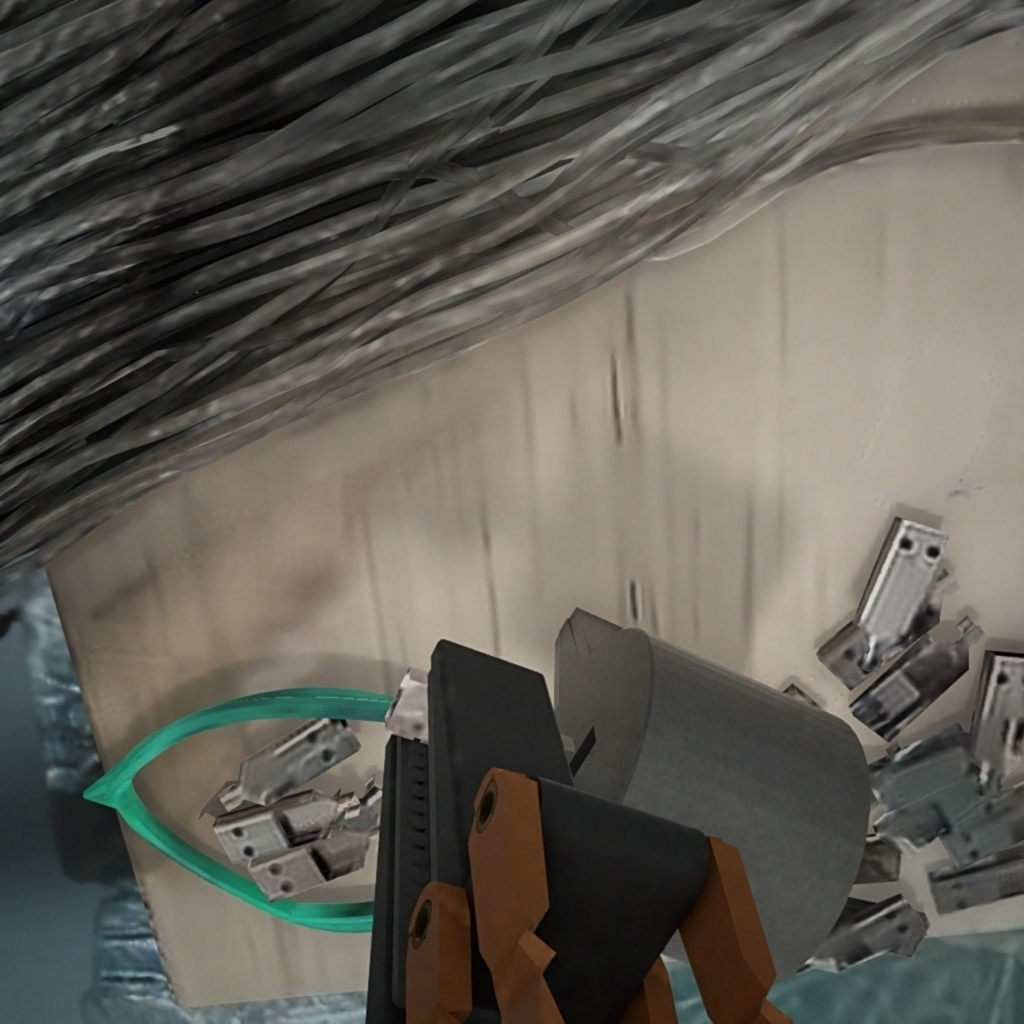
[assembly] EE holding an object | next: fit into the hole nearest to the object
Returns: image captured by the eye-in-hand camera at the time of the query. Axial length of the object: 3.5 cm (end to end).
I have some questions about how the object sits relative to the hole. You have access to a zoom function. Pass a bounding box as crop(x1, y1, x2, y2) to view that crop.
crop(330, 600, 620, 890)
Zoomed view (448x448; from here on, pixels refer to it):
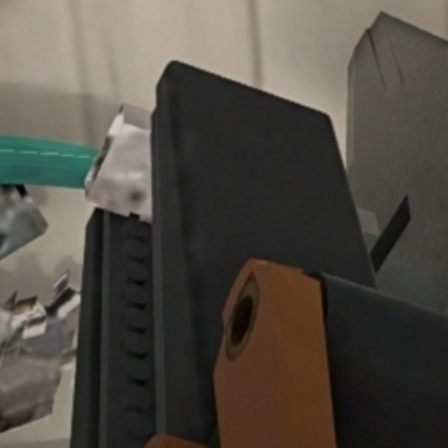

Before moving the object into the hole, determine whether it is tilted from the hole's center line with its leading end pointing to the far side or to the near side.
far side

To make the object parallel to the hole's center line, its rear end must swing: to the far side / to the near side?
far side

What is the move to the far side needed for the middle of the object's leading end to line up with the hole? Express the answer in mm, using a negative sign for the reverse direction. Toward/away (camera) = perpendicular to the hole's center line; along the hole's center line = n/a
0

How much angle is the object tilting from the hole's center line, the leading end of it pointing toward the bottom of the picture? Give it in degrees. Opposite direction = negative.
-5

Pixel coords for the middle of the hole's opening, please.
(383, 246)

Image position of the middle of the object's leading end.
(369, 236)

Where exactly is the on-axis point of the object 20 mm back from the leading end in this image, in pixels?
(220, 188)

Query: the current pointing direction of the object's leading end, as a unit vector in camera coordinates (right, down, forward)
[0.91, 0.34, 0.25]

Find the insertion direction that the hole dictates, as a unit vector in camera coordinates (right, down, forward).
[0.89, 0.41, 0.19]

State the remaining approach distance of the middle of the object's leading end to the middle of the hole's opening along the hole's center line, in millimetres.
2 mm

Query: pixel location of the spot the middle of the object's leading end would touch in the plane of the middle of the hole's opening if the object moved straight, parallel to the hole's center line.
(385, 243)

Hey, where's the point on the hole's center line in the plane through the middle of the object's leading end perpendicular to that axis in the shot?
(367, 239)
